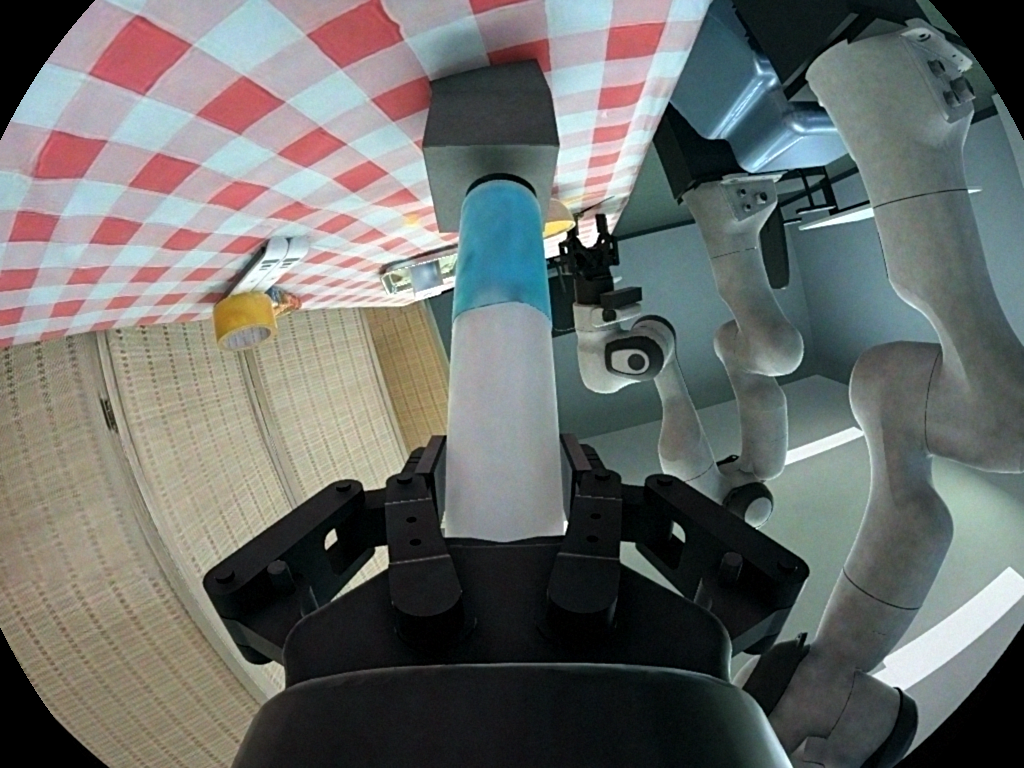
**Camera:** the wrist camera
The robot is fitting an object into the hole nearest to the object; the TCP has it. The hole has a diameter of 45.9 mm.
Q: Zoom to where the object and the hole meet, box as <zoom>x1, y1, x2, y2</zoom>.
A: <zoom>270, 20, 830, 580</zoom>
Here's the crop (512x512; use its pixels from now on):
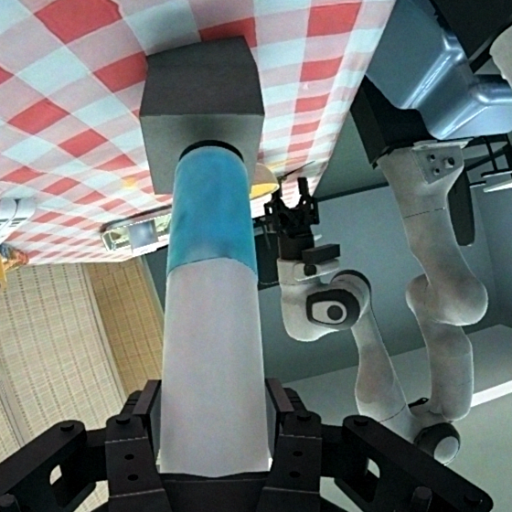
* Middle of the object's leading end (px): x=210, y=172
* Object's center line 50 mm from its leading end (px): x=211, y=229
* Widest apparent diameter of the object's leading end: 68 px
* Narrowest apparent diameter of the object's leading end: 51 px
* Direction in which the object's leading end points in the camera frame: [-0.02, -0.91, 0.42]
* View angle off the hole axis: 48 degrees
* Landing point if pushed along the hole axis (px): x=210, y=147
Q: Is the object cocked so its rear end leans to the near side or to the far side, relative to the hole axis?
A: Near side
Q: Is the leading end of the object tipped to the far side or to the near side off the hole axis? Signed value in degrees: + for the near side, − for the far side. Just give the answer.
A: -10
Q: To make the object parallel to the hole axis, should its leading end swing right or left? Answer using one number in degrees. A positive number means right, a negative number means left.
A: 0
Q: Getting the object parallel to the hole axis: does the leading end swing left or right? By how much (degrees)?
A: 0 degrees
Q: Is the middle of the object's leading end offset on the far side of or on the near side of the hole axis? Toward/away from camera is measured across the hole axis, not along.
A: Near side
